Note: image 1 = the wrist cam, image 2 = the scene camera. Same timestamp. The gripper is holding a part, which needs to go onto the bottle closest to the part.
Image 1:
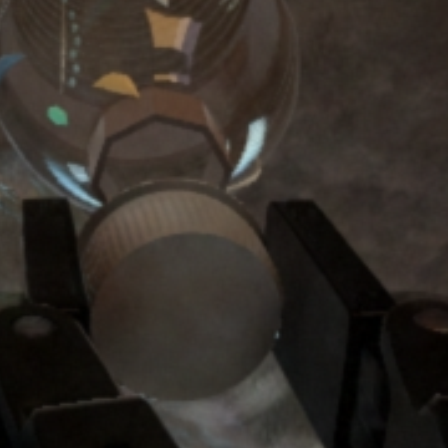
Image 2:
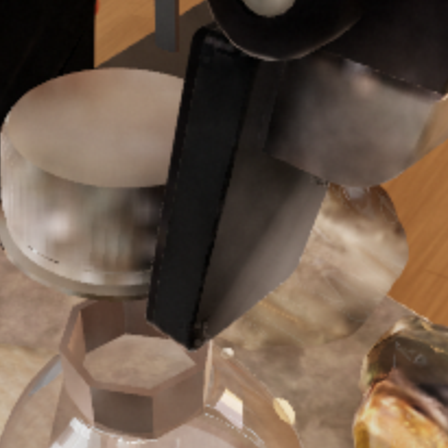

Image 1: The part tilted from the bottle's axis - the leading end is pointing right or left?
Left
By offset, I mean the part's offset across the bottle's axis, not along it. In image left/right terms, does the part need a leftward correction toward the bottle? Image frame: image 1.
No
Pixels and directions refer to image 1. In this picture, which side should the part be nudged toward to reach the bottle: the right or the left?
It should be nudged toward the right.
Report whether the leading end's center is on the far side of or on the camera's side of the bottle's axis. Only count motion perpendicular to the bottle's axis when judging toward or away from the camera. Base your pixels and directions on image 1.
Far side
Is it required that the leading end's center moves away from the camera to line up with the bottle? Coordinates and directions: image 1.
No
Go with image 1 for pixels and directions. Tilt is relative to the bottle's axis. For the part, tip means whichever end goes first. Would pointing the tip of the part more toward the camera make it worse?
No
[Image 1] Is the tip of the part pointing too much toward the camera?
No
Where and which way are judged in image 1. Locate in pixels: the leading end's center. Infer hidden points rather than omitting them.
(167, 270)
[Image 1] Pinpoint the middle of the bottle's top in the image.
(161, 178)
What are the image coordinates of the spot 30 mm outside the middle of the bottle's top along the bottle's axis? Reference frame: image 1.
(176, 273)
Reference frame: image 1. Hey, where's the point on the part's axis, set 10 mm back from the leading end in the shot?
(179, 301)
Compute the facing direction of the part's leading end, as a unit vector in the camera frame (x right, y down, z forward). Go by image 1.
[-0.04, -0.36, 0.93]
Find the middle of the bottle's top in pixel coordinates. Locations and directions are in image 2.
(135, 335)
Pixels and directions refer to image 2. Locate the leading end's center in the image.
(109, 223)
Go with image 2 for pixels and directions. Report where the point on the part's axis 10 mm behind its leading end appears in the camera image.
(115, 161)
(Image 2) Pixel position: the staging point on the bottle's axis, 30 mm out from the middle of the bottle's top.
(125, 186)
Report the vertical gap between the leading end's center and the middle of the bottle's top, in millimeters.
25
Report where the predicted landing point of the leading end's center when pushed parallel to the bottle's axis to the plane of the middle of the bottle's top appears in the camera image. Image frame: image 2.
(119, 343)
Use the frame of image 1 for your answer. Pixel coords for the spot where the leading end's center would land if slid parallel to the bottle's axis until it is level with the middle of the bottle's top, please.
(155, 192)
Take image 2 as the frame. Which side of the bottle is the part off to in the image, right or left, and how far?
Left, 2 mm
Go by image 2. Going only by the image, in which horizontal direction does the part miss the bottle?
Leftward
